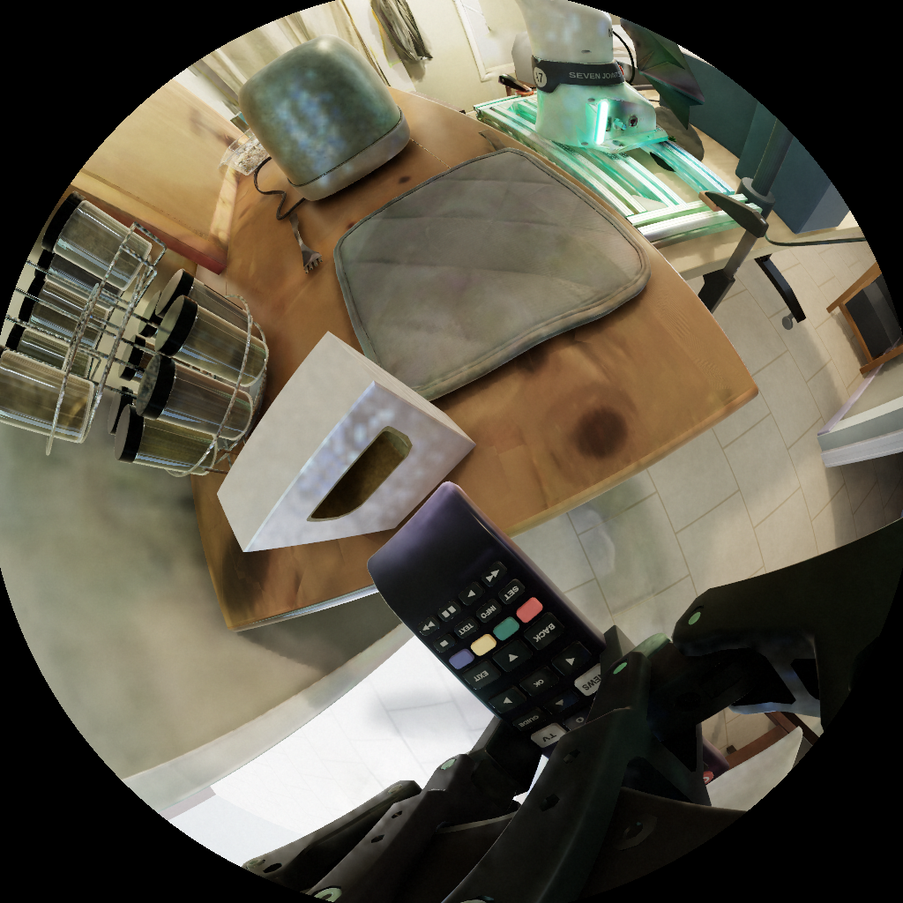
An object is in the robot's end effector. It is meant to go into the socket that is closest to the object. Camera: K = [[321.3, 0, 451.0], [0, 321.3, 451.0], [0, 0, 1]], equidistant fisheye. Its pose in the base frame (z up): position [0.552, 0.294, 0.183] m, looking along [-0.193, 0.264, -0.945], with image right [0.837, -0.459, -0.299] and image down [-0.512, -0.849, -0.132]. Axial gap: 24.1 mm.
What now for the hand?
Move the object 3.5 mm left and 2.2 mm away from the camera. Then guide it straight in.
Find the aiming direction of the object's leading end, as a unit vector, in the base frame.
[-0.25, 0.97, 0.01]
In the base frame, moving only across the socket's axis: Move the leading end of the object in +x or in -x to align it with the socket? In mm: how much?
3.9 mm -x
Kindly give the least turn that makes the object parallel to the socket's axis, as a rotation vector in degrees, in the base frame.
[0, 0, 0]
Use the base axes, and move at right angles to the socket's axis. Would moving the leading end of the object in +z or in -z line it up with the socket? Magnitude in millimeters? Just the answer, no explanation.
0.7 mm -z
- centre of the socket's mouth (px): (364,479)
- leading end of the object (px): (409,521)
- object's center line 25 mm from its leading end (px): (457,575)
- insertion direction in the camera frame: [-0.66, -0.69, 0.30]
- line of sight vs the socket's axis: 65.9°
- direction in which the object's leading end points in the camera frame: [-0.66, -0.69, 0.30]
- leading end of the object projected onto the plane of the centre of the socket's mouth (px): (369,472)
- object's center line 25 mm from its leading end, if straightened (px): (457,575)
